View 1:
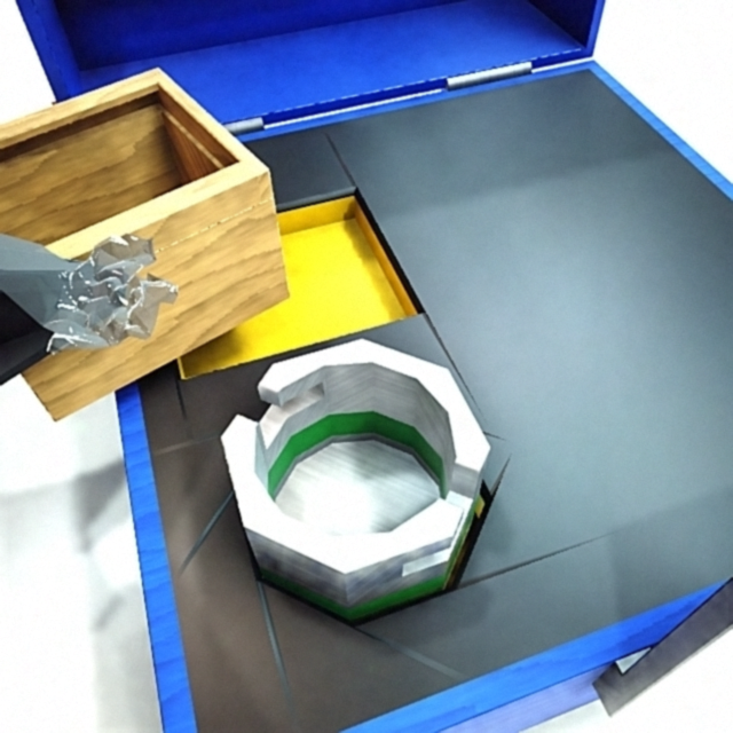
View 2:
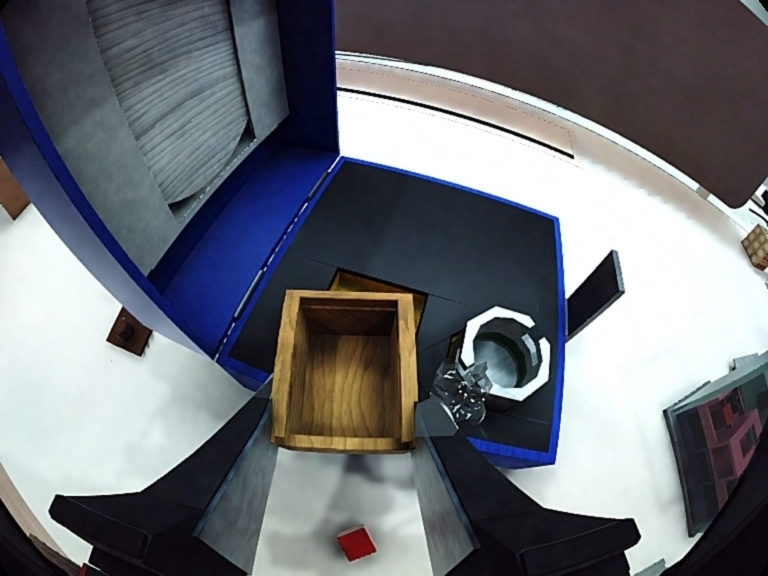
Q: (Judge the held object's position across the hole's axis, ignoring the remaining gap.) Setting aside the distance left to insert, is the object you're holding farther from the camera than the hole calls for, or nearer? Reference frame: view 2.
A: Nearer
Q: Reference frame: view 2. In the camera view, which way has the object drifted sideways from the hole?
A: To the left
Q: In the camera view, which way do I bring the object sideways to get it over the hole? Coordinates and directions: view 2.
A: To the right
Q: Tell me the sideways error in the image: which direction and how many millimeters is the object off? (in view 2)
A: Left, 7.5 mm
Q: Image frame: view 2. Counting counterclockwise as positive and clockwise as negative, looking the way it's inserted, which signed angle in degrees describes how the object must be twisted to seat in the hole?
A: -17°
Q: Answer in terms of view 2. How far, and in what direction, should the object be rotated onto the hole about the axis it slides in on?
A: 17 degrees clockwise
